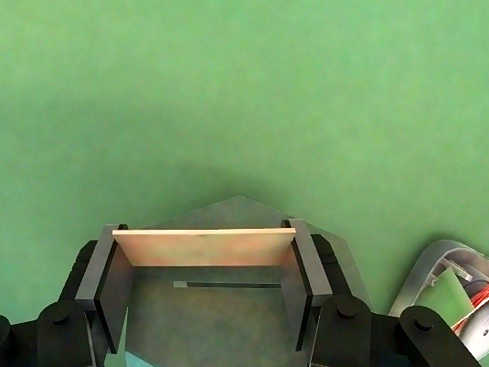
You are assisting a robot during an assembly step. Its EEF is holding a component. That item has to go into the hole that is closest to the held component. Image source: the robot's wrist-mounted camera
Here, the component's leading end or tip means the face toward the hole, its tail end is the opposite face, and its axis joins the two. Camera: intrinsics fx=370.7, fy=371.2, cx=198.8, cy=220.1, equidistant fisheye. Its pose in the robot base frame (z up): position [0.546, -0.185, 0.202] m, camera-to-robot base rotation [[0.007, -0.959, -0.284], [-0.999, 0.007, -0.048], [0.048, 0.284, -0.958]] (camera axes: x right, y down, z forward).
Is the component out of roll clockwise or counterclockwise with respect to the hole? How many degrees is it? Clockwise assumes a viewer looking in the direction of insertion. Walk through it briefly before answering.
Across its leading end, its midline runs from (131, 264) to (281, 263)
Matched to the hole, that would run from (130, 269) to (281, 258)
So it's rolled about 4° clockwise
Answer: 4° clockwise

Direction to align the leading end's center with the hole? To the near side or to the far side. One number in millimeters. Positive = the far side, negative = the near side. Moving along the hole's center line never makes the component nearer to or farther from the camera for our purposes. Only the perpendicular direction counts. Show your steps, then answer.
Leading end at (205, 264), hole at (257, 285)
Gap along the axis ≈ 11.7 mm
Pushed straight in, it lands at (201, 285)
Its miss has a component of 15.0 px to the near side
Scale that way ≈ 2.14 px/mm
Offset = 15.0 / 2.14 = 7.0 mm
Answer: 7.0

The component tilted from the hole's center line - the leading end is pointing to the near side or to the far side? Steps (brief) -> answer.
Leading end at (205, 264)
20 mm back along its center line: (200, 240)
If it were straight, that would be at (213, 220)
The difference has a component of 18.2 px to the near side
At about 2.38 px/mm, that's 18.2 / 2.38 = 7.6 mm
Its tail end leans asin(7.6 / 20) = 22° that way, so its leading end points to the far side
Answer: far side

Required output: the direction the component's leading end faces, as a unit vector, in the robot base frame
[-0.69, -0.12, -0.71]

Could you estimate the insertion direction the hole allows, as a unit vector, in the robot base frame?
[-0.90, 0.08, -0.44]

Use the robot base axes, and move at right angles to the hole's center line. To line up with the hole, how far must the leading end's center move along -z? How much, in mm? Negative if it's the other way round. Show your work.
Move right ≈ 19.8 mm, along [-0.20, -0.95, 0.24]
Move to the far side ≈ 7.0 mm, along [0.40, -0.30, -0.87]
z: 19.8 × 0.24 + 7.0 × -0.87 = -1.3 mm
Answer: 1.3

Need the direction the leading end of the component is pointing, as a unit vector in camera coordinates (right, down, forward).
[0.08, 0.46, 0.89]
